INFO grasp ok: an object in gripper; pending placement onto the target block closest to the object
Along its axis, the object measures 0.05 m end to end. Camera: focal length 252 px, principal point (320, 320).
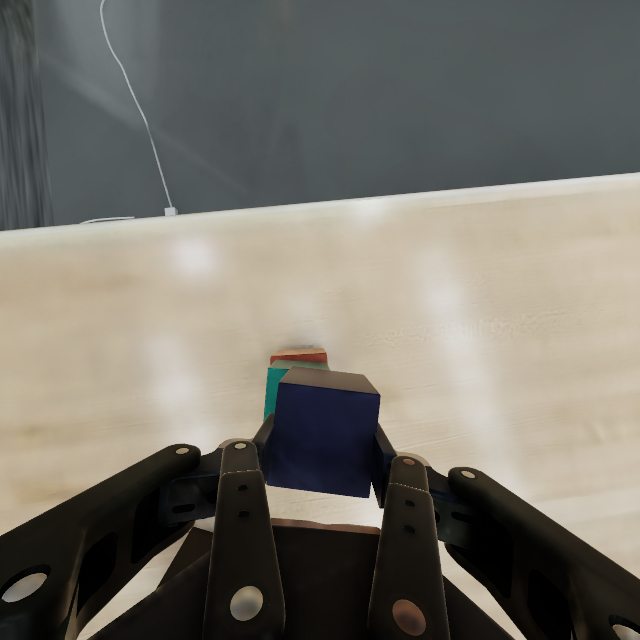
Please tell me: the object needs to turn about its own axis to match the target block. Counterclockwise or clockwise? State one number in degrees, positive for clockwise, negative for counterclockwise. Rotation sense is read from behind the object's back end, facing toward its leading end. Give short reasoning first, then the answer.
Across its leading end, its midline runs from (287, 402) to (360, 411)
Matched to the target block, that would run from (286, 403) to (360, 409)
So it's rolled about 3° clockwise
Answer: -3
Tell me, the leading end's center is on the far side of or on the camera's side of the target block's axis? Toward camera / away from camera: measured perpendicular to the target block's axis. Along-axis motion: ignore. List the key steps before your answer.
Leading end at (323, 406), target block at (298, 402)
Gap along the axis ≈ 4.0 mm
Pushed straight on, it lands at (323, 404)
Its miss has a component of 3.9 px away from the camera
Scale that way ≈ 1.47 px/mm
Offset = 3.9 / 1.47 = 2.7 mm
Answer: Far side
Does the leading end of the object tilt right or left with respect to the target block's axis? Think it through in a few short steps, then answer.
Leading end at (323, 406)
50 mm back along its center line: (323, 439)
If it were straight, that would be at (330, 439)
The difference has a component of 6.3 px left
At about 2.1 px/mm, that's 6.3 / 2.1 = 3.0 mm
Its back end leans asin(3.0 / 50) = 3° that way, so its leading end points right
Answer: Right
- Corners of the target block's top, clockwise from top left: (267, 367), (334, 371), (329, 437), (261, 433)
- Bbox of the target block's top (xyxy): [261, 367, 334, 437]
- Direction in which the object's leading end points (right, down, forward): [0.01, 0.03, 1.00]
